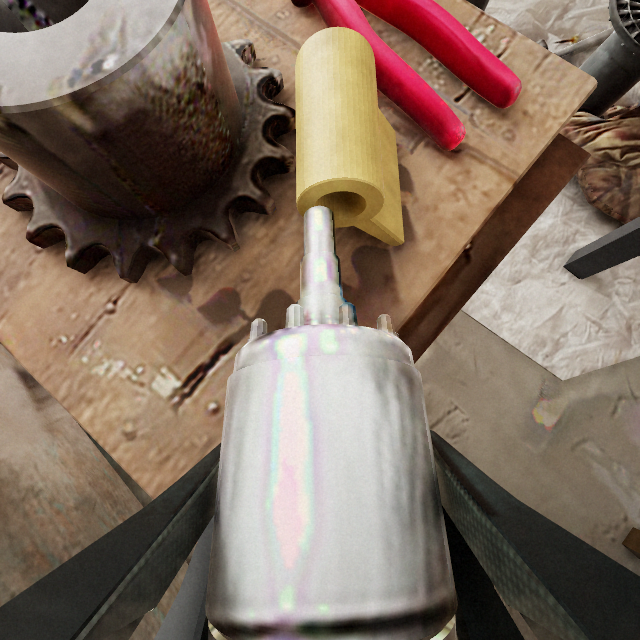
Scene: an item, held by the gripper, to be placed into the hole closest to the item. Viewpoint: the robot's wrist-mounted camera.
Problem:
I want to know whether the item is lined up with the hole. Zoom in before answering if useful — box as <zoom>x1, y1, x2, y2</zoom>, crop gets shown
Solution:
<zoom>160, 150, 420, 410</zoom>
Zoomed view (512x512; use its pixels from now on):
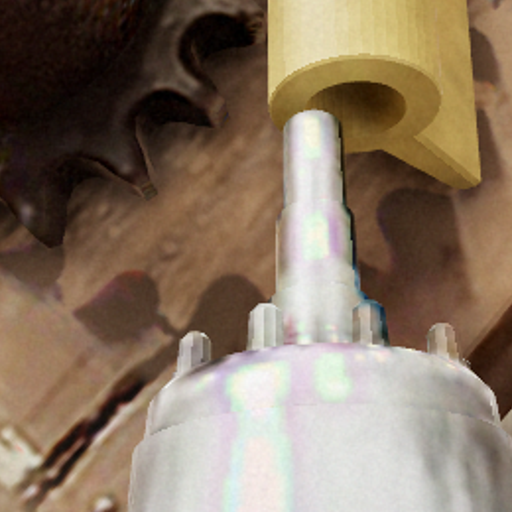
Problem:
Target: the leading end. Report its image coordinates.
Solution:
(313,128)
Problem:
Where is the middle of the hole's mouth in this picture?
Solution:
(355,111)
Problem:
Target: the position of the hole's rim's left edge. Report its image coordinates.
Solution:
(303,114)
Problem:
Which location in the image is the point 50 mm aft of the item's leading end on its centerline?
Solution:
(321,377)
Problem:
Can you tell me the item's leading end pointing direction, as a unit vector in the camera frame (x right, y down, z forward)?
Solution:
[-0.03, -0.91, 0.42]
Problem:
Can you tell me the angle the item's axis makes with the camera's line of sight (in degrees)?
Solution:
47 deg
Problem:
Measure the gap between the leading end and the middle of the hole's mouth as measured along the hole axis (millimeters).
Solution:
3.3 mm
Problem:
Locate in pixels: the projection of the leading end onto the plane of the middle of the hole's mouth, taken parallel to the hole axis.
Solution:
(312,112)
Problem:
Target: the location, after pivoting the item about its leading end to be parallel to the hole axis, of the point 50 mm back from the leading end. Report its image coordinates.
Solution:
(319,393)
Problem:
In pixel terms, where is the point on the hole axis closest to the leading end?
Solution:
(355,127)
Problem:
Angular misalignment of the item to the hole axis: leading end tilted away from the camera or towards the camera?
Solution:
away
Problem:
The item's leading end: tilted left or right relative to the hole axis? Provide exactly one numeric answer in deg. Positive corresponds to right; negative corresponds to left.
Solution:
-1
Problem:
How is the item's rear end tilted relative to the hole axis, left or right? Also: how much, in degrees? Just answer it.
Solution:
right, 1 deg
